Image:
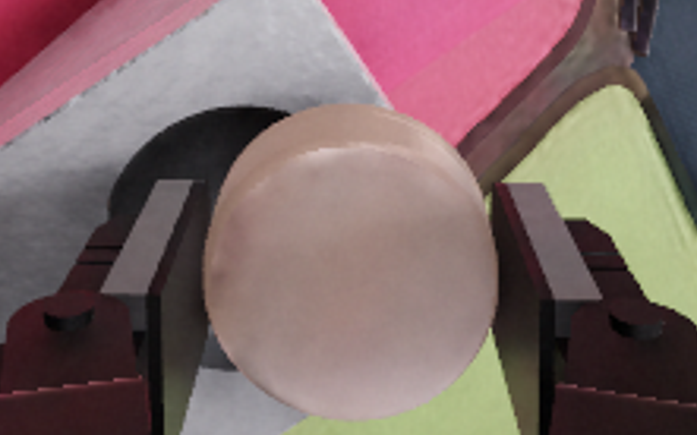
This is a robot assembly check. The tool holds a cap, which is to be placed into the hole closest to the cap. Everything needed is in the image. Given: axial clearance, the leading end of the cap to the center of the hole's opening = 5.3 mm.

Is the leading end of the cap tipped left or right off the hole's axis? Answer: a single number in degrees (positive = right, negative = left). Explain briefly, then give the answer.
Leading end at (350, 235)
10 mm back along its center line: (349, 265)
If it were straight, that would be at (359, 265)
The difference has a component of 9.2 px left
At about 7.23 px/mm, that's 9.2 / 7.23 = 1.3 mm
Its tail end leans asin(1.3 / 10) = 7° that way, so its leading end points right
So: 7

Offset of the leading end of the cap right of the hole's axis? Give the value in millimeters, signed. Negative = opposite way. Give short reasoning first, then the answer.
Leading end at (350, 235), hole at (241, 240)
Gap along the axis ≈ 5.3 mm
Pushed straight in, it lands at (346, 221)
Its miss has a component of 107.0 px right
Scale that way ≈ 6.6 px/mm
Offset = 107.0 / 6.6 = 16.2 mm
So: 16.2

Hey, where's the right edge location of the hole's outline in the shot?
(377, 216)

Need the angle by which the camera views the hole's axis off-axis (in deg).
23°

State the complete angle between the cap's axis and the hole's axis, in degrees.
7°
